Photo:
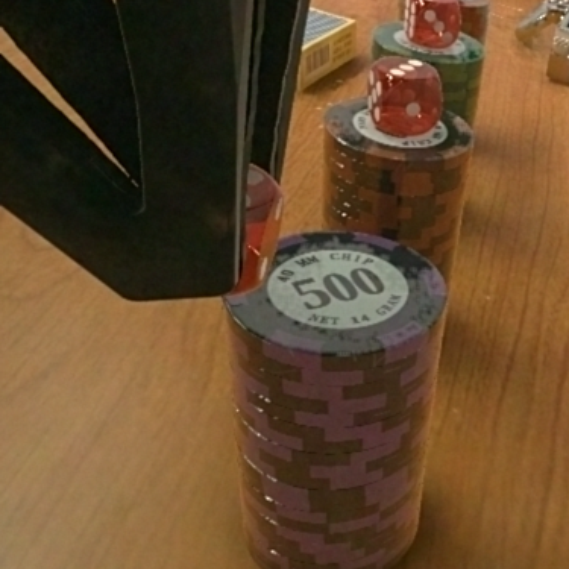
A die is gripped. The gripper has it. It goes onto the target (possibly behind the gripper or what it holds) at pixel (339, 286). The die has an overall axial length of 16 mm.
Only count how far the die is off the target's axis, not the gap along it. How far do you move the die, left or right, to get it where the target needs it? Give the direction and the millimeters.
20 mm right

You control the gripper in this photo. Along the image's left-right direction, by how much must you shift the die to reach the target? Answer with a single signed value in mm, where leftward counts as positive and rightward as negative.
-20 mm

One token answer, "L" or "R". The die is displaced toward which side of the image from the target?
L

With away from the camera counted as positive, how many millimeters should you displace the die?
10 mm

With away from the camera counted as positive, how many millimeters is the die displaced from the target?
-10 mm

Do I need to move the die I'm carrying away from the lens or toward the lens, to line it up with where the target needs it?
I need to move it away from the lens.

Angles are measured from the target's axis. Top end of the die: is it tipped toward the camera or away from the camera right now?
toward

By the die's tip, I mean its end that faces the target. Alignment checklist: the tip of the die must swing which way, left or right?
right

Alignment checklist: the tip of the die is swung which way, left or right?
left
